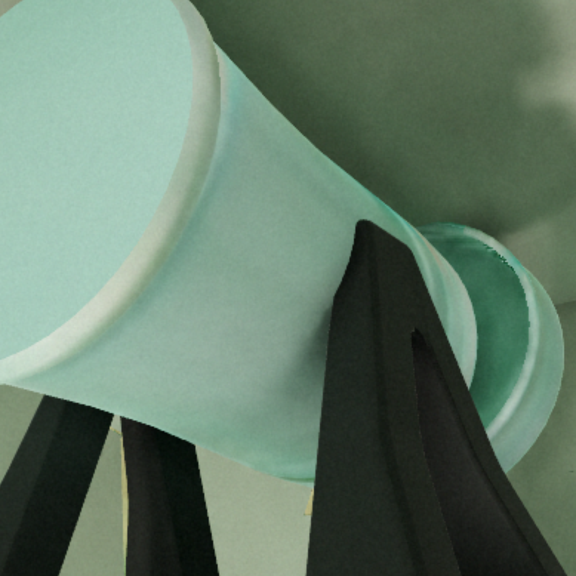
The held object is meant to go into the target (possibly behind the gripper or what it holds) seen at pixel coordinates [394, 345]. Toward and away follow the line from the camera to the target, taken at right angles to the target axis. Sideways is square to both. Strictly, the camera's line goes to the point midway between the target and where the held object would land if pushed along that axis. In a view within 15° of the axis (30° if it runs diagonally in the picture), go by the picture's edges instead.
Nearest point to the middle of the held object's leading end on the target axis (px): (385, 336)
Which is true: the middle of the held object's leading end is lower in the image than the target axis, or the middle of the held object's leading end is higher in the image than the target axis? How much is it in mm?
Lower, 6.7 mm
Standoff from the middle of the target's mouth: 3.5 mm
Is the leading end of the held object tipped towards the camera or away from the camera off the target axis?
Away
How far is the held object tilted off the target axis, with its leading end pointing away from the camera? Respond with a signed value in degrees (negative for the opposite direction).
6.6
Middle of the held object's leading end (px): (349, 355)
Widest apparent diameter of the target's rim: 277 px
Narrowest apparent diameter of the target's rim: 221 px
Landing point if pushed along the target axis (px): (358, 364)
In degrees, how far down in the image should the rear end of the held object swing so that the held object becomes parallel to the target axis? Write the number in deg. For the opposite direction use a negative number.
-5.3
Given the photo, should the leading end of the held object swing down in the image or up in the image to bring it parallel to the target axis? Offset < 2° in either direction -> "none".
Down
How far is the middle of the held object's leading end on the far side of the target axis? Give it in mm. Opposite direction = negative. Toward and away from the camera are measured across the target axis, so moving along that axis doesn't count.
3.2
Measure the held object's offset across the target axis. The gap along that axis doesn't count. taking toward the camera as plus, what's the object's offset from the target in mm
-3.2 mm
